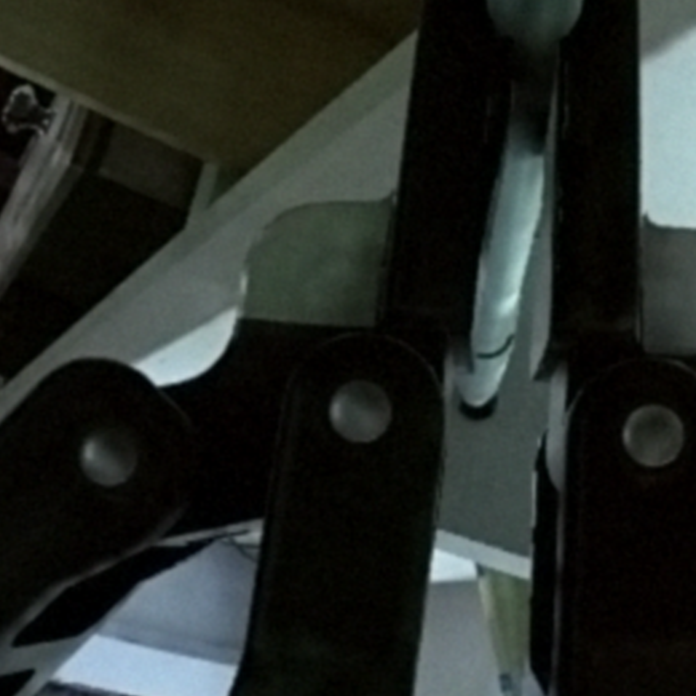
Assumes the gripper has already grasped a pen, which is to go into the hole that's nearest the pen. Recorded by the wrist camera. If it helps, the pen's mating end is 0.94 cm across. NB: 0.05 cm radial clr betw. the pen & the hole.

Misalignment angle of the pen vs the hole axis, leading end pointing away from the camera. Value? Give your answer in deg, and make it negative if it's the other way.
4
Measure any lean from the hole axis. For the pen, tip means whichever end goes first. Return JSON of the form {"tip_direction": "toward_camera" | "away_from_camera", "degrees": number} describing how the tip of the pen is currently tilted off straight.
{"tip_direction": "away_from_camera", "degrees": 4}
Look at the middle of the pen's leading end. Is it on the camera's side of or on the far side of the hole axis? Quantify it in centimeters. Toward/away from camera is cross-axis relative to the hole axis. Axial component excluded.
0.29 cm to the camera's side
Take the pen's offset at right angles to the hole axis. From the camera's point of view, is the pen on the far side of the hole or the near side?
The near side
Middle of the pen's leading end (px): (475, 393)
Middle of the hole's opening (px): (476, 400)
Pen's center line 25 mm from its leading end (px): (479, 366)
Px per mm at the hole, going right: 4.1
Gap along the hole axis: 1.55 cm
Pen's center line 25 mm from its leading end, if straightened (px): (481, 358)
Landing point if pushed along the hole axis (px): (472, 411)
